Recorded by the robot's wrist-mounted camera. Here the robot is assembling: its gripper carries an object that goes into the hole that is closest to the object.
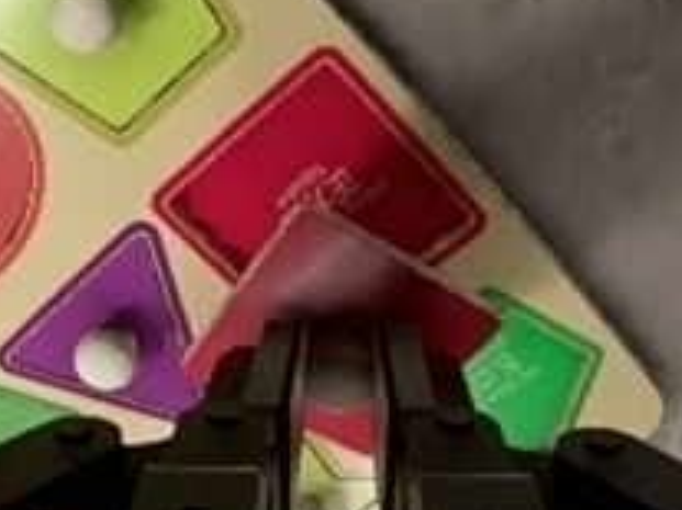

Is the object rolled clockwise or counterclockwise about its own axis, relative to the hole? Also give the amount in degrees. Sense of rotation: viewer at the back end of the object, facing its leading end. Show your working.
Across its leading end, its midline runs from [237, 282] to [434, 384]
Matched to the hole, that would run from [256, 263] to [414, 399]
So it's rolled about 15° counterclockwise
Final answer: counterclockwise, 15°
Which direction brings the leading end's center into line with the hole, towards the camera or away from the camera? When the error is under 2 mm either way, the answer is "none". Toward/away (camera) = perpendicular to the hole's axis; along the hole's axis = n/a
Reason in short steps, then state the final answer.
Leading end at [340, 336], hole at [318, 211]
Gap along the axis ≈ 23.4 mm
Pushed straight in, it lands at [341, 275]
Its miss has a component of 62.0 px away from the camera
Scale that way ≈ 4.57 px/mm
Offset = 62.0 / 4.57 = 13.6 mm
Final answer: towards
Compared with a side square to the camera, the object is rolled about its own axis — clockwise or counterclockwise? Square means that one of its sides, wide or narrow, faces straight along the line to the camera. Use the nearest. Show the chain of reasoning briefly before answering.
Across its leading end, its midline runs from [237, 282] to [434, 384]
Square to the camera, that would run from [222, 333] to [458, 337]
So it's rolled about 33° clockwise
Final answer: clockwise
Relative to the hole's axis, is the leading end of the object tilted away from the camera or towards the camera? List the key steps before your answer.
If it were straight, the object would be seen about 31° from end-on
It's seen about 40° from end-on
Its back end leans 40 - 31 = 9° away from the camera, so its leading end points towards the camera
Final answer: towards
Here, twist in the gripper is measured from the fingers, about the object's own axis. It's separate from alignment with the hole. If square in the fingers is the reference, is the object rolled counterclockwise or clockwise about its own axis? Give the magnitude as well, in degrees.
clockwise, 32°
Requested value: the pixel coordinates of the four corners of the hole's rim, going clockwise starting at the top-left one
[161, 203], [326, 57], [475, 221], [311, 346]
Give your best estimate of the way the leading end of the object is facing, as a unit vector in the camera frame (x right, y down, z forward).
[0.01, -0.61, 0.79]
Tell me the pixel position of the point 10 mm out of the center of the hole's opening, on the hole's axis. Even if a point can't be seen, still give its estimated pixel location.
[316, 233]
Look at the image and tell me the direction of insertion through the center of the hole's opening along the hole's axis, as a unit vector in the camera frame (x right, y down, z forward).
[0.01, -0.48, 0.88]
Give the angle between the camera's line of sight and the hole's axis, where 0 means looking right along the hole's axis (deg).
24°
